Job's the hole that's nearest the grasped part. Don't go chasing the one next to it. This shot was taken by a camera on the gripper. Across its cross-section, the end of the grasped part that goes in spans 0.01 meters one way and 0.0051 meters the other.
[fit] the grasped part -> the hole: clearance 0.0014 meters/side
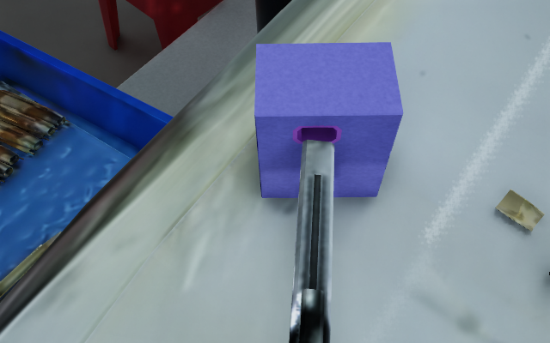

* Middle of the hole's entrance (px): [316, 134]
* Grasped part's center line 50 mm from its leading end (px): [311, 296]
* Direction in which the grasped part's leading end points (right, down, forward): [0.09, -0.81, 0.58]
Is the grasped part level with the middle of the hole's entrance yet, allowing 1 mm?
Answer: No
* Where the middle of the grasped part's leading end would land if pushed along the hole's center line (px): [317, 131]
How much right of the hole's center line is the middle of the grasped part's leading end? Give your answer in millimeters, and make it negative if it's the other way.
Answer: 0
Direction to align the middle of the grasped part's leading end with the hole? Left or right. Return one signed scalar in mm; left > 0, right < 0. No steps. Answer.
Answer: 0
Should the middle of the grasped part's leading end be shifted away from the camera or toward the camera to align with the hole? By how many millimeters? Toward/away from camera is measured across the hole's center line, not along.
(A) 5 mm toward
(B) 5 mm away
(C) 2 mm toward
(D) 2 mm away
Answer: D
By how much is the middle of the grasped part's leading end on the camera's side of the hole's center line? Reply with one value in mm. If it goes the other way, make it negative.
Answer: +2
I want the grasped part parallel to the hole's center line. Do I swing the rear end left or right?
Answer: Right
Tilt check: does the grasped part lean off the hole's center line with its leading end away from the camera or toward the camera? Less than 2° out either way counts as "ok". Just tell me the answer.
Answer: Away
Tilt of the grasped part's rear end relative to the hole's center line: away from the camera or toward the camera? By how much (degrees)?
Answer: Toward, 4°
